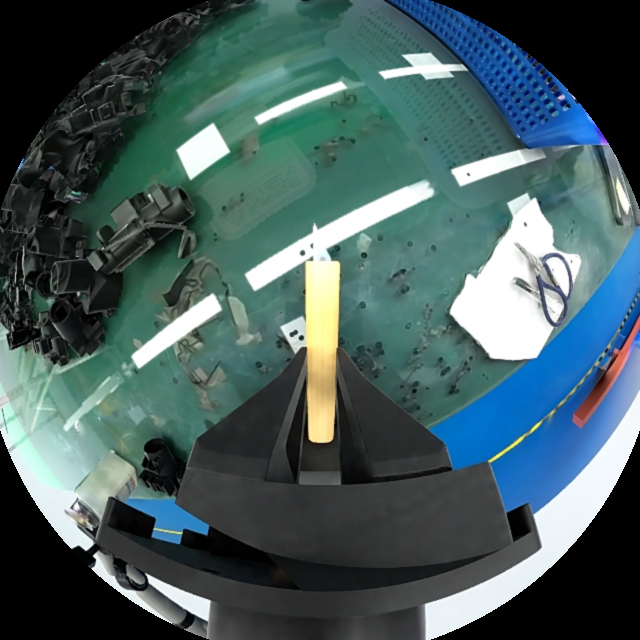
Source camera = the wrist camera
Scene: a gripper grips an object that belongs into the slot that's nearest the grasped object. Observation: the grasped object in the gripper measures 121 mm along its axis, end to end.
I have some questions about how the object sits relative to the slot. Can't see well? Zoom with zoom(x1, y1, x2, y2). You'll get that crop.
zoom(260, 360, 360, 460)
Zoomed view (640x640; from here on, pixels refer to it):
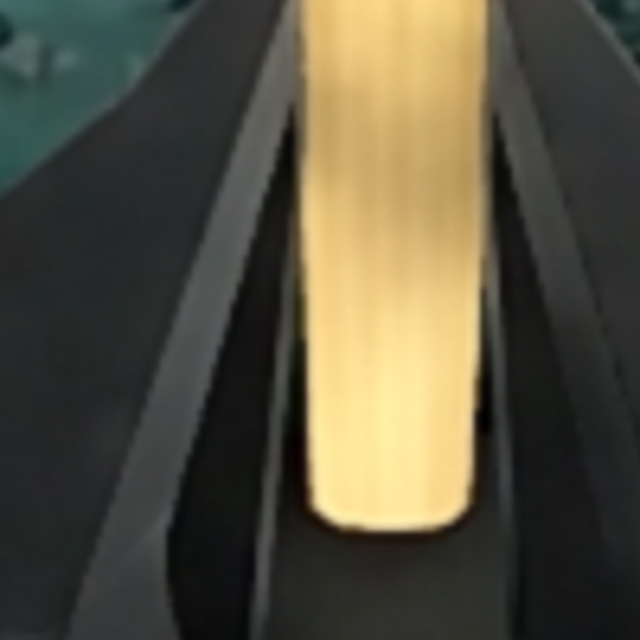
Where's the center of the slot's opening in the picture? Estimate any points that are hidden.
[390, 505]
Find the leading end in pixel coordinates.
[390, 511]
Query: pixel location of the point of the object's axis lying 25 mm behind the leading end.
[392, 310]
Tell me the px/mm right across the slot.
10.3
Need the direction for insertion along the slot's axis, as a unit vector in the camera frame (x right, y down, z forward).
[0.02, 0.85, 0.52]
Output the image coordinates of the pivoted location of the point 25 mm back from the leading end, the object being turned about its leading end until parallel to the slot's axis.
[386, 370]
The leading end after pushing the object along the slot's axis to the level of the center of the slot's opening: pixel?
[390, 524]
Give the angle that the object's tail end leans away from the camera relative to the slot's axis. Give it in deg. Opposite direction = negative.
16
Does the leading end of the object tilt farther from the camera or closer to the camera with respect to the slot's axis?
Closer
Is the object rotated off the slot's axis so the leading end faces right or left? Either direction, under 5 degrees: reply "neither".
neither
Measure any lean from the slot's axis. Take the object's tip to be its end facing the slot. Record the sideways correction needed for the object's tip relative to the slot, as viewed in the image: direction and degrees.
Right, 2°
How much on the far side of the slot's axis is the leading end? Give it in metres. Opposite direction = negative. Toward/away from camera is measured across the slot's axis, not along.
-0.002
